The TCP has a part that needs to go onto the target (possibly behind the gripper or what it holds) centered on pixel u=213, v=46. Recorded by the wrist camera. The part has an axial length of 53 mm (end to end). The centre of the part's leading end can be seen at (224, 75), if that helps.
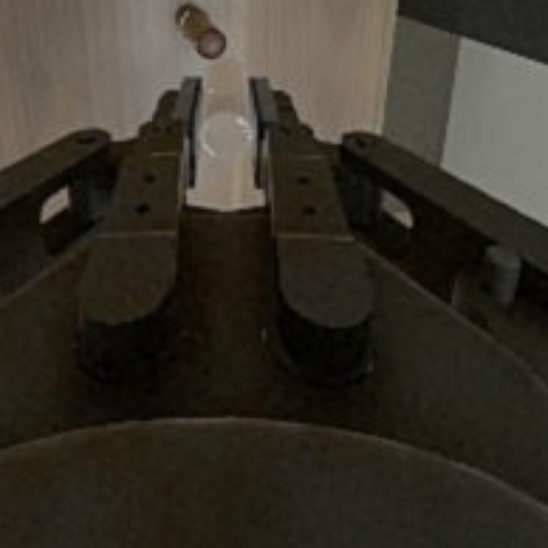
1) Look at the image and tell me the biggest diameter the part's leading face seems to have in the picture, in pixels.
42 px
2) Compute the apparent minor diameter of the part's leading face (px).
39 px
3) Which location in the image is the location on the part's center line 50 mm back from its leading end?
(225, 132)
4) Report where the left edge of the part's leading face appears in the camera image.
(203, 75)
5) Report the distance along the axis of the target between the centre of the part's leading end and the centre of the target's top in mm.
Unclear at this size: roughly 2 to 23 mm. A closer look would settle it.
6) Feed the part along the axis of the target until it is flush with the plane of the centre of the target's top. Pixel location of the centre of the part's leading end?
(214, 61)
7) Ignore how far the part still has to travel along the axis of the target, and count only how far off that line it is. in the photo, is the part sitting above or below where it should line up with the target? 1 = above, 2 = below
2
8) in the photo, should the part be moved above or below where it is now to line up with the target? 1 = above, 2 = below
1
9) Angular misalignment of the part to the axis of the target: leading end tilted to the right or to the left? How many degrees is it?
Right, 15 degrees
